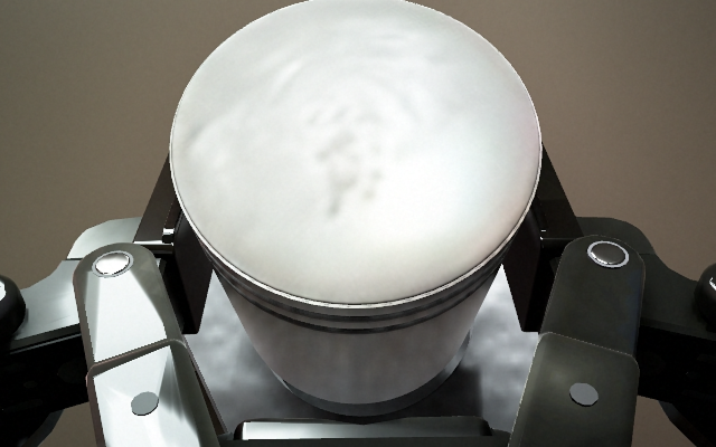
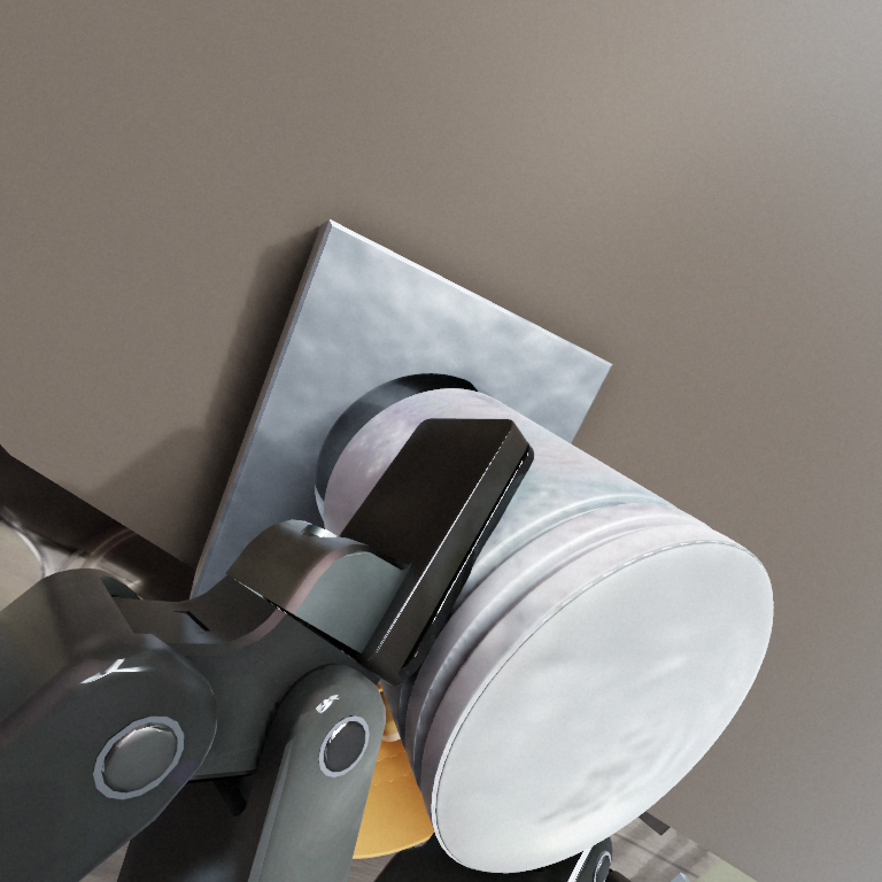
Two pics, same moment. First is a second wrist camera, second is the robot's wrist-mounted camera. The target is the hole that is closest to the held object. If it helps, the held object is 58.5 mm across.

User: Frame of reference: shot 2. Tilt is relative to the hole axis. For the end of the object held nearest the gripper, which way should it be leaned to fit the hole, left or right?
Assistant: left
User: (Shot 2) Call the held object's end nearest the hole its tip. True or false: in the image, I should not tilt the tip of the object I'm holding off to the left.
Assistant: True
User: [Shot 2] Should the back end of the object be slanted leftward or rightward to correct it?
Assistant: It should be slanted leftward.
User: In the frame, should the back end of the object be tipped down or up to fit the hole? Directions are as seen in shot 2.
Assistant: up
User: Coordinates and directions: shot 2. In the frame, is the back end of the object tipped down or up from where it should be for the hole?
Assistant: down
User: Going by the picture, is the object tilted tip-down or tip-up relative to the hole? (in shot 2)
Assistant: tip-up
